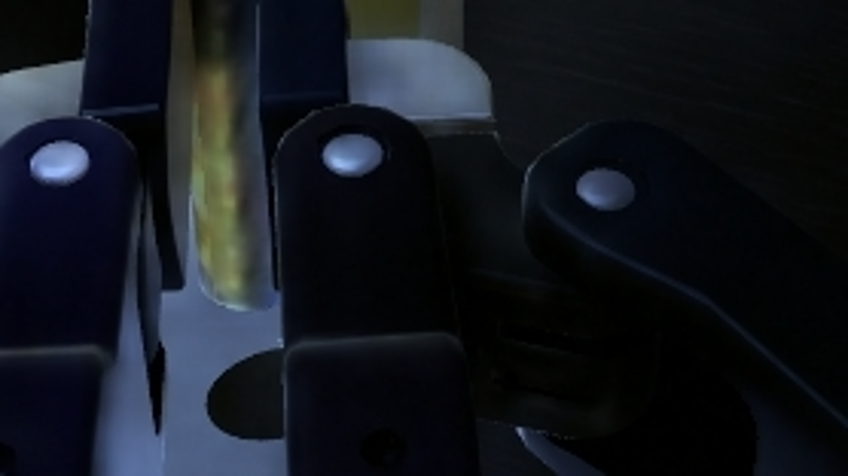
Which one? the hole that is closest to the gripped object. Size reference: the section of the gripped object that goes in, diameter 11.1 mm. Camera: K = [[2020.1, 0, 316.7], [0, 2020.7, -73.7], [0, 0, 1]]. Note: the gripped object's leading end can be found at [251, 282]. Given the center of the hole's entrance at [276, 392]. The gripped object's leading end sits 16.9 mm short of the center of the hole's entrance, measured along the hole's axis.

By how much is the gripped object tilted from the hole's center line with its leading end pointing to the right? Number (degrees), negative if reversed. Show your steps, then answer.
Leading end at [251, 282]
30 mm back along its center line: [233, 50]
If it were straight, that would be at [197, 37]
The difference has a component of 32.4 px to the right
At about 10.06 px/mm, that's 32.4 / 10.06 = 3.2 mm
Its tail end leans asin(3.2 / 30) = 6° that way, so its leading end points to the left
Final answer: -6
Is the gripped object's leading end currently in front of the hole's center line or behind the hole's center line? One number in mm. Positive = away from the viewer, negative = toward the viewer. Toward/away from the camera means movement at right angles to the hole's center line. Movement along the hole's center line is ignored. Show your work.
Leading end at [251, 282], hole at [276, 392]
Gap along the axis ≈ 16.9 mm
Pushed straight in, it lands at [279, 407]
Its miss has a component of 15.5 px toward the viewer
Scale that way ≈ 5.63 px/mm
Offset = 15.5 / 5.63 = 2.8 mm
Final answer: -2.8
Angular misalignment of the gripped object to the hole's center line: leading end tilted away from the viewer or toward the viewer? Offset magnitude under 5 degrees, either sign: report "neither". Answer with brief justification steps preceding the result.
If it were straight, the gripped object would be seen about 56° from end-on
It's seen about 49° from end-on
Its tail end leans 56 - 49 = 7° toward the viewer, so its leading end points away from the viewer
Final answer: away
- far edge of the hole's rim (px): [267, 350]
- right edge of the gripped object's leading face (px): [303, 274]
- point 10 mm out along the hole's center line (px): [260, 319]
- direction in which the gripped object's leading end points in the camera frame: [0.04, 0.86, 0.52]
